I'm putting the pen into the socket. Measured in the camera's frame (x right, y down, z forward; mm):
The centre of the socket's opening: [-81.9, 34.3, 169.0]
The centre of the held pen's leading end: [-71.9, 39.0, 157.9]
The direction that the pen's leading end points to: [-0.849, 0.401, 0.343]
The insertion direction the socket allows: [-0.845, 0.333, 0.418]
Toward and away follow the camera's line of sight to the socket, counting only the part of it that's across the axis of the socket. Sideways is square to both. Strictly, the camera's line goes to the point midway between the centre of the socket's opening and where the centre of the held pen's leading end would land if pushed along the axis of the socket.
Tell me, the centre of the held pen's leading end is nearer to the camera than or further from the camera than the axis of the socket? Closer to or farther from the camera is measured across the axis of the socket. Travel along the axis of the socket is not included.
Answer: nearer
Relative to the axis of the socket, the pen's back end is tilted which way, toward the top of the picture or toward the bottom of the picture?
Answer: up
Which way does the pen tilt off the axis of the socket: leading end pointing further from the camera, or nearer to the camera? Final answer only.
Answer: nearer
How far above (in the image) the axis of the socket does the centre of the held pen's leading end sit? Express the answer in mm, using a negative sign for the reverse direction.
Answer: -8.4
